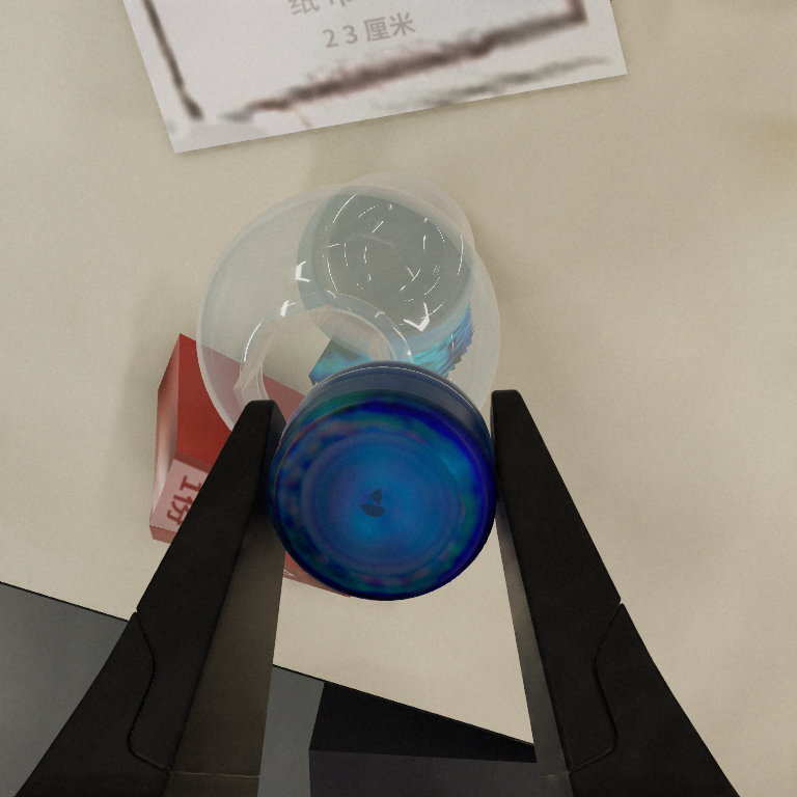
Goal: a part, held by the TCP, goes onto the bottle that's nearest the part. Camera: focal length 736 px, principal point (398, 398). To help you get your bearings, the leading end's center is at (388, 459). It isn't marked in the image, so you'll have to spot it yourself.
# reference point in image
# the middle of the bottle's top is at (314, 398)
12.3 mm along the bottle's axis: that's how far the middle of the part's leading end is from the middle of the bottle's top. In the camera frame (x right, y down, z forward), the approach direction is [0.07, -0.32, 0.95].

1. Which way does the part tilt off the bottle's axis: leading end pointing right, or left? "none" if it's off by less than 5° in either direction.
none
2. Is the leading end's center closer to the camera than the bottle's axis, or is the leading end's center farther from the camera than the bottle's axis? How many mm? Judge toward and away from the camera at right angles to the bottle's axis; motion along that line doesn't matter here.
Farther, 1 mm
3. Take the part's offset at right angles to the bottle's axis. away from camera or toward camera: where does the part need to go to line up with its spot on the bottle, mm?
toward camera, 1 mm
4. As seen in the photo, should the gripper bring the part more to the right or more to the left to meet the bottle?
It should bring it more to the left.
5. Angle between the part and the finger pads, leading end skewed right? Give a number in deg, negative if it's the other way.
0
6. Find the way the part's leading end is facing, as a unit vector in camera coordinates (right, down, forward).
[0.06, -0.33, 0.94]
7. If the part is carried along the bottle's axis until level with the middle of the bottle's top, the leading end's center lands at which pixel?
(393, 431)
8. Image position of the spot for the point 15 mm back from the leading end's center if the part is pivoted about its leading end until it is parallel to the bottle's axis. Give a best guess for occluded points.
(379, 503)
